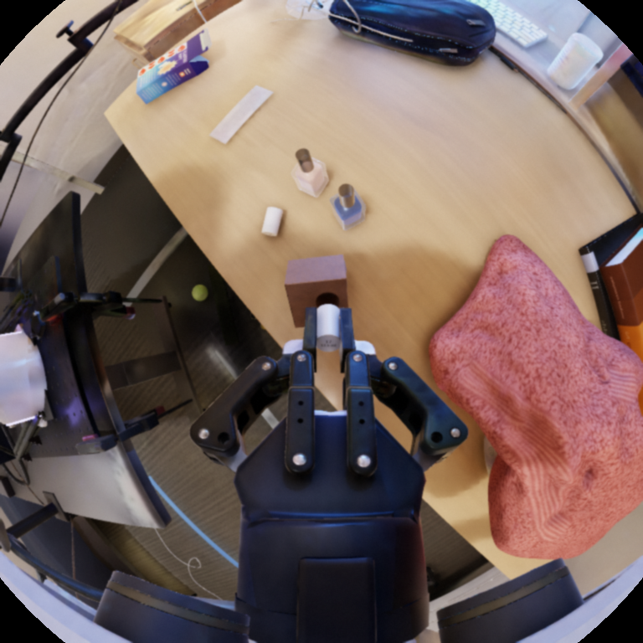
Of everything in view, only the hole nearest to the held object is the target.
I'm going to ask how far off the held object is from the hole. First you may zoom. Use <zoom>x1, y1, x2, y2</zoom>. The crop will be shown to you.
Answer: <zoom>290, 250, 400, 360</zoom>
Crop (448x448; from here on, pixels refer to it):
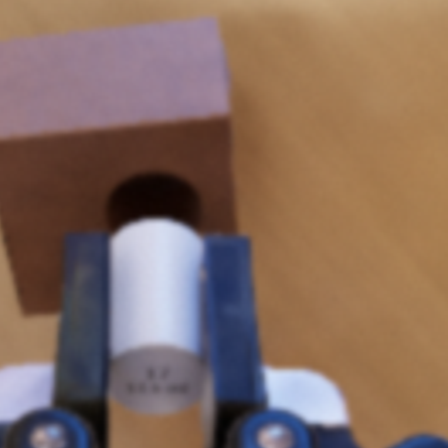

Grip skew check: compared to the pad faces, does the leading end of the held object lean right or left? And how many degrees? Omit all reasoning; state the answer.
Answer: right, 0.2°

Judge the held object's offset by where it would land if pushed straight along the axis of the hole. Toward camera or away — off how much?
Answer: 6 mm toward the camera.

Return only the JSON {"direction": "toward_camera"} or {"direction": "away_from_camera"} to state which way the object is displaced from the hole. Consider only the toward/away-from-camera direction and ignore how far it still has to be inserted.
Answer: {"direction": "toward_camera"}

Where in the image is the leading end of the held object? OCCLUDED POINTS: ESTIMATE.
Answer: (155,257)

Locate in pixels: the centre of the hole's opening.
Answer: (154,211)

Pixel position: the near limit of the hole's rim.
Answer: (152,172)

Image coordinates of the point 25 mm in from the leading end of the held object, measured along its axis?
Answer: (157,370)

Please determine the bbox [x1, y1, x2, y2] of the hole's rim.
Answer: [104, 172, 202, 248]

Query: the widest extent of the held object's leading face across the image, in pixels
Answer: 102 px

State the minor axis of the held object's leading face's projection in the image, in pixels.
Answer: 75 px

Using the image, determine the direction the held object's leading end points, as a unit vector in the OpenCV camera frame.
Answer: [0.01, -0.70, 0.71]

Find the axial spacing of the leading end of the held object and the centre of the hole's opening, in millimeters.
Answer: 19 mm

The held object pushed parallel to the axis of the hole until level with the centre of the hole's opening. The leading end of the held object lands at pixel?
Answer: (152,185)
